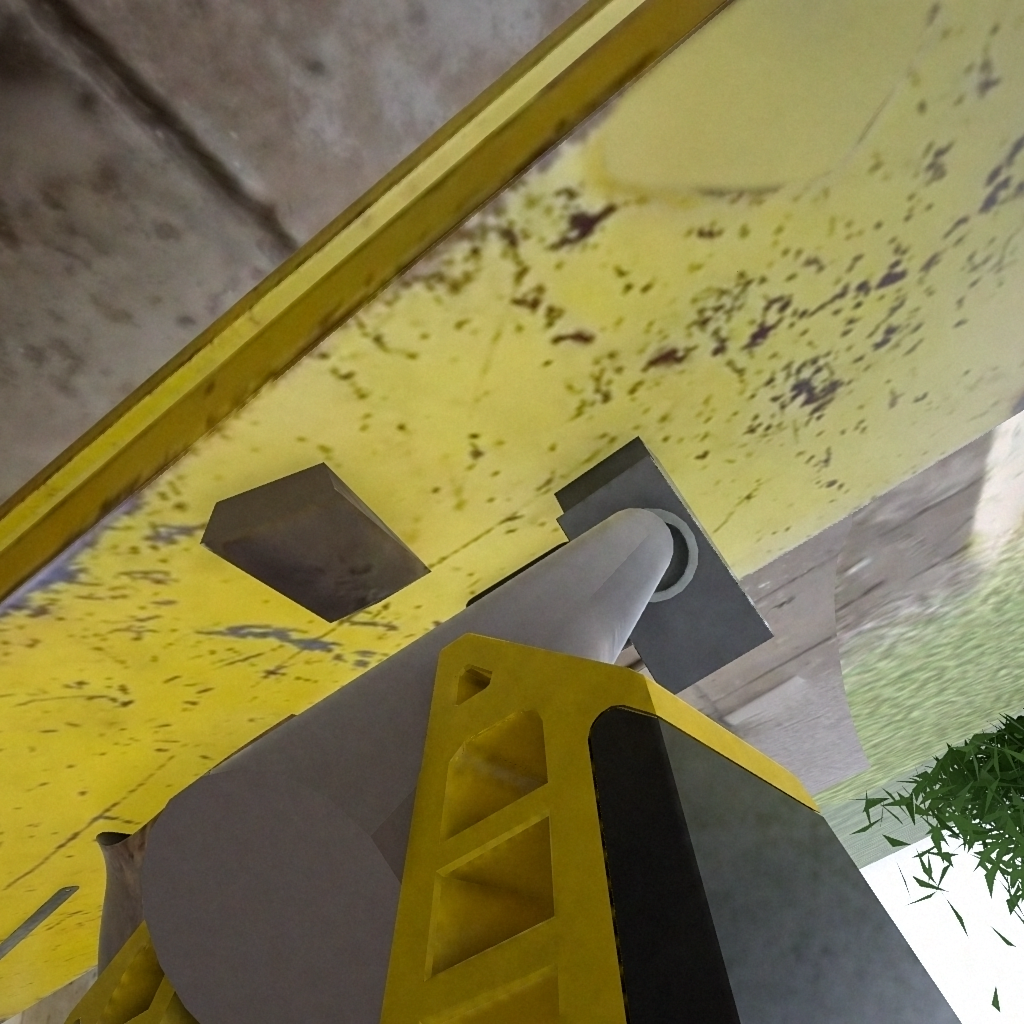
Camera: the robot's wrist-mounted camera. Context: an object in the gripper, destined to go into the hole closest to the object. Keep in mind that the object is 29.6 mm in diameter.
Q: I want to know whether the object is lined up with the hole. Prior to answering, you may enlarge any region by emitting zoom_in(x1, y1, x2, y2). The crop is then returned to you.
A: zoom_in(540, 430, 760, 650)
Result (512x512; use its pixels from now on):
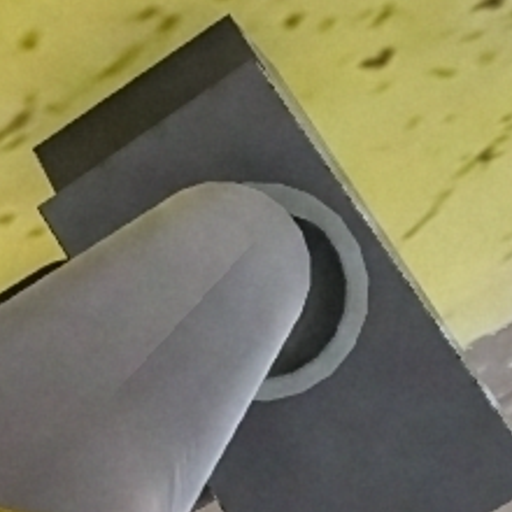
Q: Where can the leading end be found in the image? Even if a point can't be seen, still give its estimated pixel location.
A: (220, 269)
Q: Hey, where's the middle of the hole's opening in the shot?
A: (255, 290)
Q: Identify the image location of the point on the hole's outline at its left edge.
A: (168, 293)
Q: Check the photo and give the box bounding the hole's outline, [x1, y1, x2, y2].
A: [169, 203, 345, 378]
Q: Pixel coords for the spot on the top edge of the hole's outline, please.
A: (253, 202)
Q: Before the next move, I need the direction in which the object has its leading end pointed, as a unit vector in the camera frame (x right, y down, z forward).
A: [0.31, -0.11, 0.94]
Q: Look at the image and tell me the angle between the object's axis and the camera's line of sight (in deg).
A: 12°
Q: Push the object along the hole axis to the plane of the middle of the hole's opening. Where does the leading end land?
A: (228, 273)
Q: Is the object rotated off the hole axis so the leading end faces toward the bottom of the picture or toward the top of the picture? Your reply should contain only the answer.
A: up
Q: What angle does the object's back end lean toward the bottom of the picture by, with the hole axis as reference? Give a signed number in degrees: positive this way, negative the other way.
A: 15
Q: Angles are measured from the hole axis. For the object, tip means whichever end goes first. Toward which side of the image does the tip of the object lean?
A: Left
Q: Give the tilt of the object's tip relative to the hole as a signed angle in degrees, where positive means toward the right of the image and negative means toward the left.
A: -3°
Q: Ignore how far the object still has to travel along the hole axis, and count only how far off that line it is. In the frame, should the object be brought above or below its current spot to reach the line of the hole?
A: Below
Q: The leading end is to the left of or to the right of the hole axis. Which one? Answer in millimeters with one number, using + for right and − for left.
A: -4.6
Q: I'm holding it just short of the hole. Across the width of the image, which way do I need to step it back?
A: To the right.
